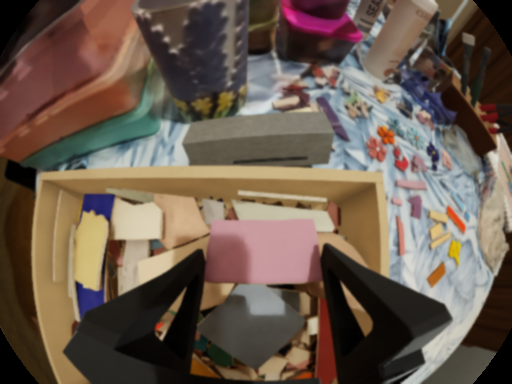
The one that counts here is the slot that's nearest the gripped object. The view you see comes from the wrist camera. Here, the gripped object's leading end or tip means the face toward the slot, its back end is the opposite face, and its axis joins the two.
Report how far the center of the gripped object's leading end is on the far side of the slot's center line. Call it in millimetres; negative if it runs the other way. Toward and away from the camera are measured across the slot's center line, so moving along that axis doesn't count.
-9.5

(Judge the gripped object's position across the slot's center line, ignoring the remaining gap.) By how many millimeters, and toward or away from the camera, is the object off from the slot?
9.5 mm toward the camera.

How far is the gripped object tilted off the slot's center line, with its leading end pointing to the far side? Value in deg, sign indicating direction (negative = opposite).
-1

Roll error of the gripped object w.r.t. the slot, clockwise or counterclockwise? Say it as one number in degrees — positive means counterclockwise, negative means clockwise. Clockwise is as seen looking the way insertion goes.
-4

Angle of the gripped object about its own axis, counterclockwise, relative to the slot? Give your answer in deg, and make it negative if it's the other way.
-4
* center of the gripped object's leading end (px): [262, 220]
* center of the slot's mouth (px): [270, 159]
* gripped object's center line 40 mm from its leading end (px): [262, 280]
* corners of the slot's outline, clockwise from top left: [232, 161], [308, 156], [307, 159], [233, 164]
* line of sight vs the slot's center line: 42°
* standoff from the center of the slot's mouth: 69.2 mm
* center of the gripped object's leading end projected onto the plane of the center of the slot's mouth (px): [261, 152]
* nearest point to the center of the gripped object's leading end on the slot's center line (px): [273, 227]
